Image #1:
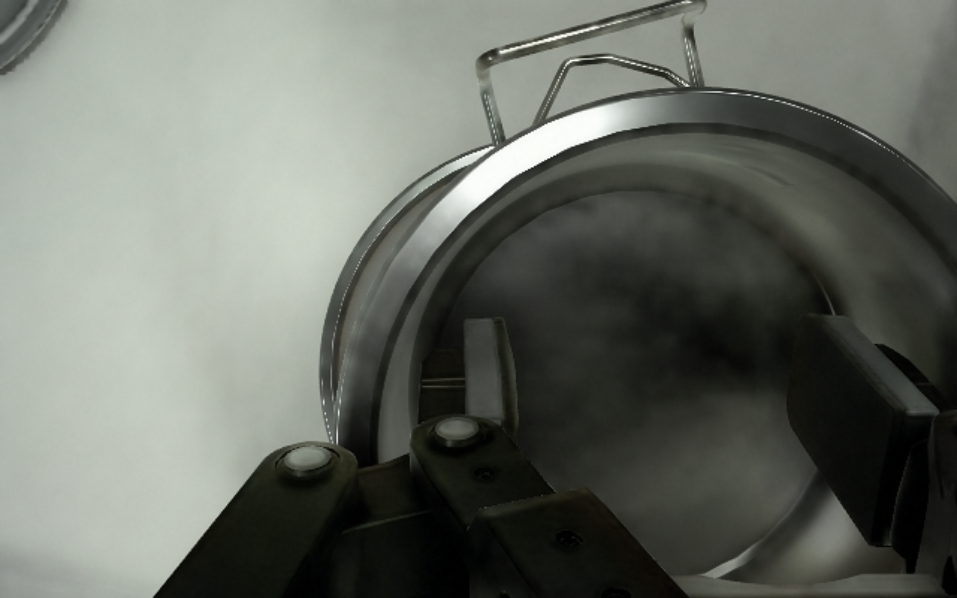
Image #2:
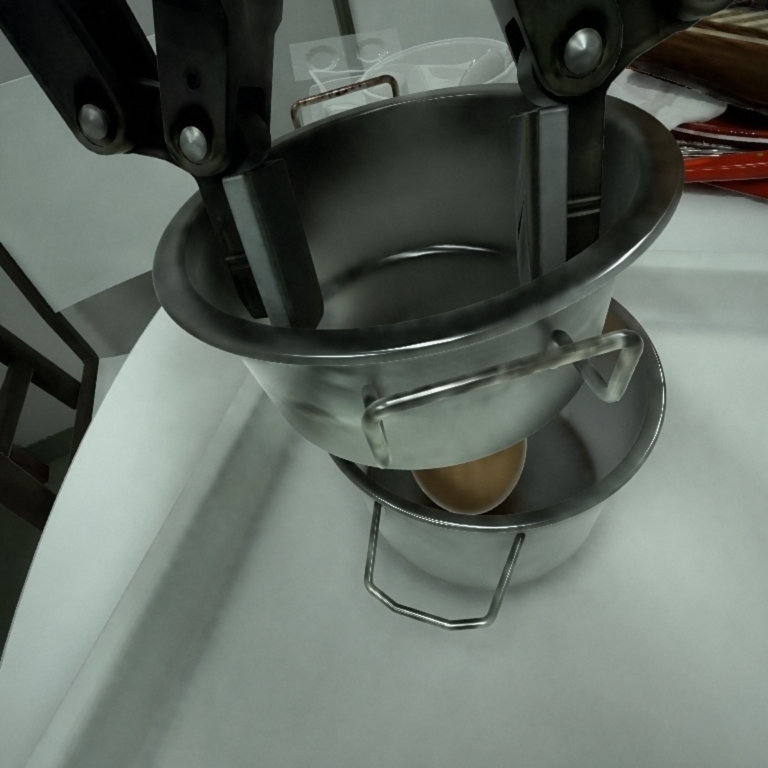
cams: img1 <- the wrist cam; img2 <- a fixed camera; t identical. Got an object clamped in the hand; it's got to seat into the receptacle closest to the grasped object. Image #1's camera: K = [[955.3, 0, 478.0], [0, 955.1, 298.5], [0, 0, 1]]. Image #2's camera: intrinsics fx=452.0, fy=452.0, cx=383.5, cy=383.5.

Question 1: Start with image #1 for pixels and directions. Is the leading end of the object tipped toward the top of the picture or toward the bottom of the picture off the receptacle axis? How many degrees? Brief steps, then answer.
Leading end at x=632, y=389
30 mm back along its center line: x=667, y=424
If it were straight, that would be at x=657, y=413
The difference has a component of 11.2 px toward the bottom of the picture
At about 6.31 px/mm, that's 11.2 / 6.31 = 1.8 mm
Its rear end leans asin(1.8 / 30) = 3° that way, so its leading end points toward the top of the picture
=> 3° up
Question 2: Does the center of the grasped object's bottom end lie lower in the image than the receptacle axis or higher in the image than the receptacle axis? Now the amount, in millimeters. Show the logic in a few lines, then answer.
Leading end at x=632, y=389, receptacle at x=557, y=375
Gap along the axis ≈ 10.1 mm
Pushed straight in, it lands at x=625, y=382
Its miss has a component of 7.7 px toward the bottom of the picture
Scale that way ≈ 4.99 px/mm
Offset = 7.7 / 4.99 = 1.5 mm
=> 1.5 mm lower
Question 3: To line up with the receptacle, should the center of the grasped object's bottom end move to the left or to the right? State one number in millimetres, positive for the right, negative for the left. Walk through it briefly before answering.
Leading end at x=632, y=389, receptacle at x=557, y=375
Gap along the axis ≈ 10.1 mm
Pushed straight in, it lands at x=625, y=382
Its miss has a component of 67.9 px to the right
Scale that way ≈ 5.02 px/mm
Offset = 67.9 / 5.02 = 13.5 mm
=> -13.5
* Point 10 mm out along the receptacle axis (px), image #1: x=560, y=380
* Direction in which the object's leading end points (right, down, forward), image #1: [-0.02, -0.09, 1.00]
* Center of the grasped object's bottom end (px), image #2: x=424, y=339
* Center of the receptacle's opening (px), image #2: x=475, y=363
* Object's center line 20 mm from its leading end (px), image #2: x=412, y=279
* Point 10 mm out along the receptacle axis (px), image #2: x=475, y=339
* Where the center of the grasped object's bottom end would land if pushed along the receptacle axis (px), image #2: x=427, y=363
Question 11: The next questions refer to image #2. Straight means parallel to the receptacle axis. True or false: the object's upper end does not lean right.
true
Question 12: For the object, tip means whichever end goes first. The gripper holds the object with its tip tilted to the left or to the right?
The tip is tilted to the right.
